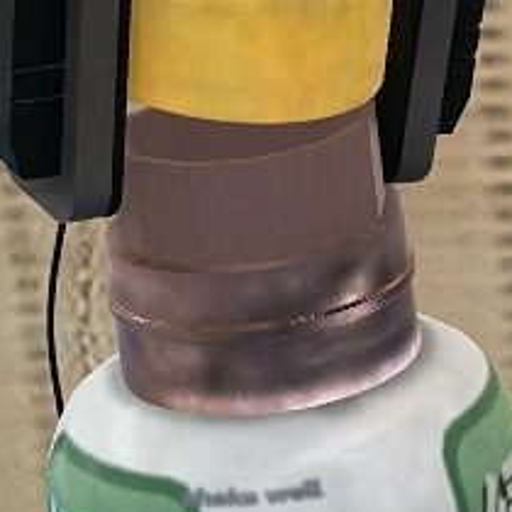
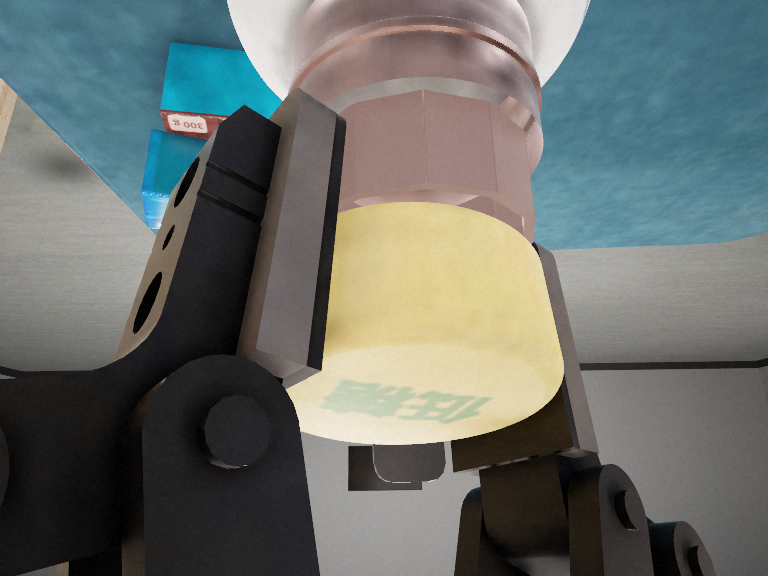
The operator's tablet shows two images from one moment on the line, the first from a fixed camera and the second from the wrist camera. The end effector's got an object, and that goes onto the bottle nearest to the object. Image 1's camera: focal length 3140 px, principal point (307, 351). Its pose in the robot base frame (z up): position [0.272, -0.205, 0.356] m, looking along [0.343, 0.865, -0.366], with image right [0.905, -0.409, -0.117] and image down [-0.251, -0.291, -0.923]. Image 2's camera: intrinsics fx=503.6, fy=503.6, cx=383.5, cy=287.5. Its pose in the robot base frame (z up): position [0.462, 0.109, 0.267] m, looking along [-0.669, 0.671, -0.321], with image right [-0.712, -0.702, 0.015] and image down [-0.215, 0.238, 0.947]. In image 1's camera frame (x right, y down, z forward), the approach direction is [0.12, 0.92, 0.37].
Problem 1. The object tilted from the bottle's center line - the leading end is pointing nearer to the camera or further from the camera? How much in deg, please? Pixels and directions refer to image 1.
7 degrees further
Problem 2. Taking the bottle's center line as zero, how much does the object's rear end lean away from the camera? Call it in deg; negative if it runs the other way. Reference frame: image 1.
-7
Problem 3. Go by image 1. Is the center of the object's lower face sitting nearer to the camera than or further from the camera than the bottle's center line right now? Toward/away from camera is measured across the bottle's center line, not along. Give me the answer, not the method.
Further
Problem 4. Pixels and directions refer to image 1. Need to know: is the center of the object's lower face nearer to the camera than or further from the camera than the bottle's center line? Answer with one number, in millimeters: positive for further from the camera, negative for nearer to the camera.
+3.0
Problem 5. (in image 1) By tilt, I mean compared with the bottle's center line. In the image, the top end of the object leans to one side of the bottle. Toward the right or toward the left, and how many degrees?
Toward the right, 13°
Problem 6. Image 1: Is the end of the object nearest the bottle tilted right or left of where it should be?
left
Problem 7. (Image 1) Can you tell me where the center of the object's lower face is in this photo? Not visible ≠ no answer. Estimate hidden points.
(225, 60)
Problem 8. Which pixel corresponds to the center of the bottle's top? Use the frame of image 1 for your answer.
(240, 120)
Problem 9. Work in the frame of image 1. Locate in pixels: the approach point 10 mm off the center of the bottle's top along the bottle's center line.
(230, 45)
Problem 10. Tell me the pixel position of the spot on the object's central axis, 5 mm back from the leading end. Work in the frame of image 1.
(230, 23)
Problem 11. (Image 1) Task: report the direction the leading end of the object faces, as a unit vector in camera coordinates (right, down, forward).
[-0.12, 0.88, 0.46]
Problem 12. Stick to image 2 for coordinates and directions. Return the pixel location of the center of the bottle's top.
(417, 243)
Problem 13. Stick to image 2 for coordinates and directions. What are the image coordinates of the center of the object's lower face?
(401, 294)
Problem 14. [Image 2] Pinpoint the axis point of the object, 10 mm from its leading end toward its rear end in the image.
(405, 355)
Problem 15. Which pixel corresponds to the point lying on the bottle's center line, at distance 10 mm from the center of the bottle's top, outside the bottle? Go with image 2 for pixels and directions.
(419, 307)
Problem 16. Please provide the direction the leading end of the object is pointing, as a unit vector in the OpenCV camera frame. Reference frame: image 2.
[-0.02, -0.84, 0.55]
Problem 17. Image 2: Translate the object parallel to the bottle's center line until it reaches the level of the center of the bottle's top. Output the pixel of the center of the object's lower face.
(400, 248)
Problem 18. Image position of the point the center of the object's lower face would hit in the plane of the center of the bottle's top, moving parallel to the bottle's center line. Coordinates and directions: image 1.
(233, 114)
